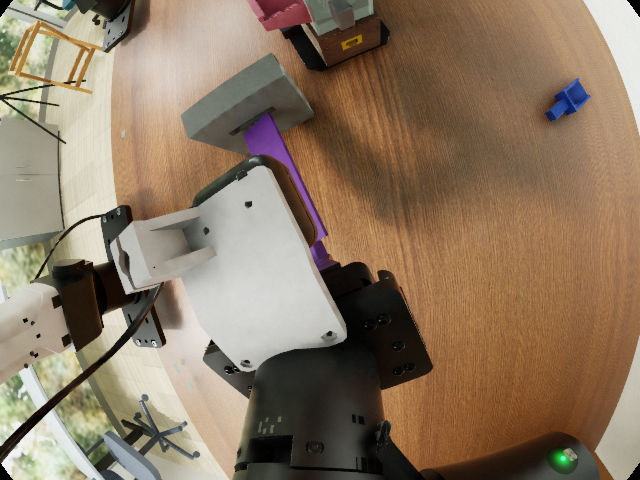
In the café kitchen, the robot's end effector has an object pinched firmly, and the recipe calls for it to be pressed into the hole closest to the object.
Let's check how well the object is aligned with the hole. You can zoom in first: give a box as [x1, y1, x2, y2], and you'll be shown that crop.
[210, 90, 310, 190]
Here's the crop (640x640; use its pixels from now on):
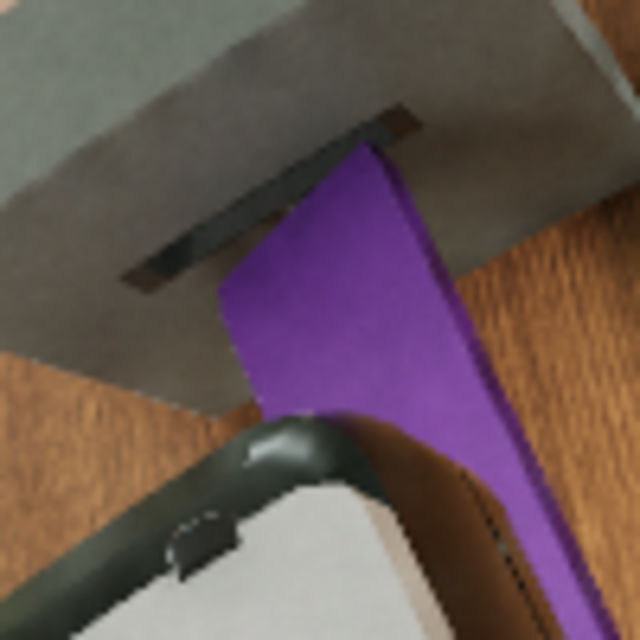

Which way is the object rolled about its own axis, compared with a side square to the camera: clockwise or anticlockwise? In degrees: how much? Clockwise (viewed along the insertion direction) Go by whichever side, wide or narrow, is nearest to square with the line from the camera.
36° anticlockwise

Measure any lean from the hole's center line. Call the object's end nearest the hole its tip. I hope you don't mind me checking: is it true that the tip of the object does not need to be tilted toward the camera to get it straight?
No

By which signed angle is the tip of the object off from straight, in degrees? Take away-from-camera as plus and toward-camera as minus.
+7°

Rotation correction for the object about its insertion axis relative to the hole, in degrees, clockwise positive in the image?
+20

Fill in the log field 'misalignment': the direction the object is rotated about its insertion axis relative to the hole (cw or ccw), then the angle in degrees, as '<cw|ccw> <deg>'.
ccw 20

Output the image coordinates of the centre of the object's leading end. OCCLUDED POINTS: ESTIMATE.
[293, 213]

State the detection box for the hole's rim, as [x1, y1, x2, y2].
[141, 119, 398, 278]

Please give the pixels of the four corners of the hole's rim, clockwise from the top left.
[141, 265], [375, 119], [398, 138], [169, 278]

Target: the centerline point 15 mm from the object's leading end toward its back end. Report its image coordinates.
[331, 298]

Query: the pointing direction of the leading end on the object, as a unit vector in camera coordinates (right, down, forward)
[-0.42, -0.90, 0.08]

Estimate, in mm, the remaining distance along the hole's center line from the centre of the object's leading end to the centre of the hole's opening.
3.5 mm

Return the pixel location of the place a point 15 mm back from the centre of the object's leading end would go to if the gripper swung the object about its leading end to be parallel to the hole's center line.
[333, 303]

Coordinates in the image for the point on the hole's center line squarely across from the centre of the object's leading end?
[277, 220]

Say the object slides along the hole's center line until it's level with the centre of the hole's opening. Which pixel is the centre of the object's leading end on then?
[284, 193]
